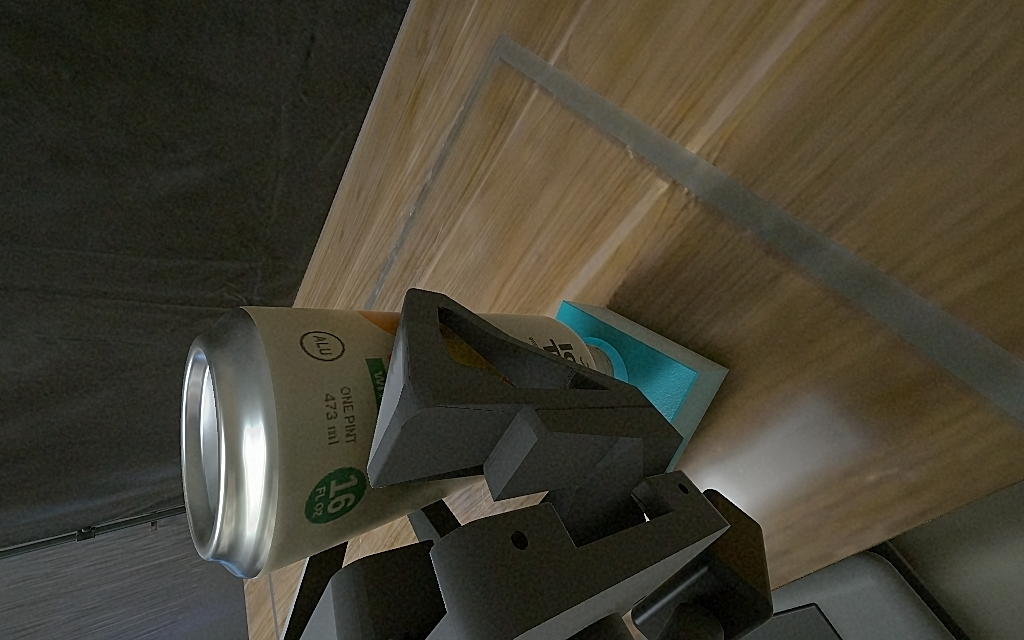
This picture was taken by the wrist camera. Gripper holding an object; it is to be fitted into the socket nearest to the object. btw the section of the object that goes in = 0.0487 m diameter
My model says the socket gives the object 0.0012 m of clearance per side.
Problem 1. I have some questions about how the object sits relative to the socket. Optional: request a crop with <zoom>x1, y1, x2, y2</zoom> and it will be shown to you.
<zoom>300, 170, 770, 640</zoom>
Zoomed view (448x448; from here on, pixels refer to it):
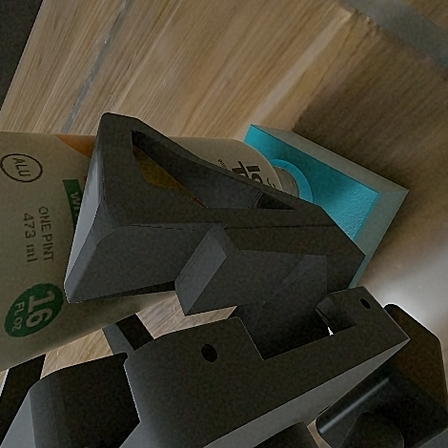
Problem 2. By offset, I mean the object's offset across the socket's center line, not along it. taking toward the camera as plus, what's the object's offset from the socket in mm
+3 mm
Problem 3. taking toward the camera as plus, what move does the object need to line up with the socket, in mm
-3 mm
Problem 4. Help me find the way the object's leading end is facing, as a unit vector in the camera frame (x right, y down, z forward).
[0.67, 0.01, 0.75]
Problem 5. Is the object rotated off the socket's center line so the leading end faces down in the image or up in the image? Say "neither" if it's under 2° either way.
Up
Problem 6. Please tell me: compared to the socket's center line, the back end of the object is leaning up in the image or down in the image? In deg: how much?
Down, 3°
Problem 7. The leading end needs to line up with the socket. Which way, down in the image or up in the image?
Down
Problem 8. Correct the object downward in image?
Yes
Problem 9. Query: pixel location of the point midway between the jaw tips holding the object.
(89, 185)
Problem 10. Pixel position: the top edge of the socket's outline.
(271, 159)
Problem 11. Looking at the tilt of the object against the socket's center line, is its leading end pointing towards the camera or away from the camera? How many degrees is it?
Away, 1°
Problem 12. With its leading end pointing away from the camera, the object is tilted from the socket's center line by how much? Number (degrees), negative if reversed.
+1
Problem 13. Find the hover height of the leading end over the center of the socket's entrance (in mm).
3 mm
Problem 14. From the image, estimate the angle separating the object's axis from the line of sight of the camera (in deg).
31°
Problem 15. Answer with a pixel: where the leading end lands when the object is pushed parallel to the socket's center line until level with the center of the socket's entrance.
(278, 192)
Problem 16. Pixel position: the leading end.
(275, 192)
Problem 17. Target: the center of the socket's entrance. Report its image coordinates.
(275, 199)
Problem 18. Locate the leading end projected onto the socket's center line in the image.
(272, 199)
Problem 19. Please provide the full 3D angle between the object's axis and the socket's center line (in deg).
4°
